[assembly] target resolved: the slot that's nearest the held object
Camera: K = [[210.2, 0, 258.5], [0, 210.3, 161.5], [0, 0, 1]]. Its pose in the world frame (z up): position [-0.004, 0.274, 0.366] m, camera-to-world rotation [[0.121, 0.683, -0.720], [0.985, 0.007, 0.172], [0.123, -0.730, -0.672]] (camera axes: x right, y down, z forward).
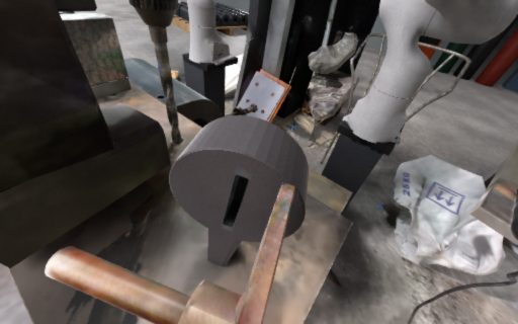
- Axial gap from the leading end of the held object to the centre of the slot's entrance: 9.9 mm
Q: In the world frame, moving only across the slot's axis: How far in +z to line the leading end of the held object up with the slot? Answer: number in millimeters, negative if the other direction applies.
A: -14.8
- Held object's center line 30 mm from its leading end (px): (259, 276)
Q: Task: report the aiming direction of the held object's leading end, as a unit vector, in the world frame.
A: [-0.91, 0.41, -0.02]
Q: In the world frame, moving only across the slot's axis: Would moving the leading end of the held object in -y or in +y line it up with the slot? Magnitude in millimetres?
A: -y, 23.5 mm
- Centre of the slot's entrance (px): (233, 204)
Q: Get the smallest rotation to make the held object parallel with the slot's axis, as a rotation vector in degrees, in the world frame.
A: [0, 1, 3]
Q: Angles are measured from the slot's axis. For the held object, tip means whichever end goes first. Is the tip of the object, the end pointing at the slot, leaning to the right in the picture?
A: Yes
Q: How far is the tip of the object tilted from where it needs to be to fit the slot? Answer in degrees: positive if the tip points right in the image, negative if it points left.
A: +4°
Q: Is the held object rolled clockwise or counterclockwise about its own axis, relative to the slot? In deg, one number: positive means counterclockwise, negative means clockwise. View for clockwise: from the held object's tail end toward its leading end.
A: 5
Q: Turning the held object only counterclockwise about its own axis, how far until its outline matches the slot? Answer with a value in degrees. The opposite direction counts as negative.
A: -5
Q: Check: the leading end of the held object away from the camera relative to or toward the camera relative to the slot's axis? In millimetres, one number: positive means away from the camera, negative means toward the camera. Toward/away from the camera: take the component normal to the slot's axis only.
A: -16.5
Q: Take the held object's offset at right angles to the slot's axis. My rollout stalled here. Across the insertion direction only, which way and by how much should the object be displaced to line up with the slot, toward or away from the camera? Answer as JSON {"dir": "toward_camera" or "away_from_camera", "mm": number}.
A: {"dir": "away_from_camera", "mm": 16.5}
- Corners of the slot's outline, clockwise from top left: (235, 174), (249, 179), (232, 227), (222, 224)
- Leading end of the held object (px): (276, 216)
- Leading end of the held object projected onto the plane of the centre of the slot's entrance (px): (279, 200)
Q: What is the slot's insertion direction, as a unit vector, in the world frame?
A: [-0.94, 0.35, 0.00]
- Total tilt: 4°
